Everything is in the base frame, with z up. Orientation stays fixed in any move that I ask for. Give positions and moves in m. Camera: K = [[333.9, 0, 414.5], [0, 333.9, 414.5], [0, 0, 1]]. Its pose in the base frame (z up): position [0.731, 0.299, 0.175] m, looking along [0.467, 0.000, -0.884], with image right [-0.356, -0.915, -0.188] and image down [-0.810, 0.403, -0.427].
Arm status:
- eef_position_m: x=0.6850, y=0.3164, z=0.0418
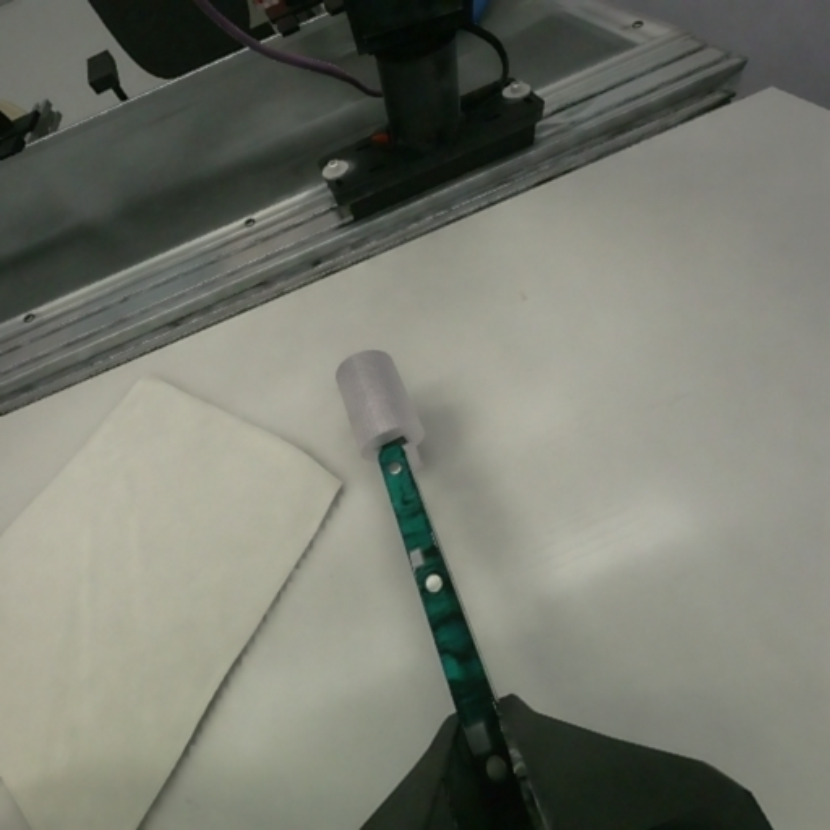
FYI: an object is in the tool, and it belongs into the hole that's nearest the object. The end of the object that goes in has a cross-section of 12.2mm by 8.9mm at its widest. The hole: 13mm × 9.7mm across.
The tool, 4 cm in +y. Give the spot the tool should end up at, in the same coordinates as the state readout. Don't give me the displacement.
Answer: x=0.6850, y=0.3564, z=0.0418
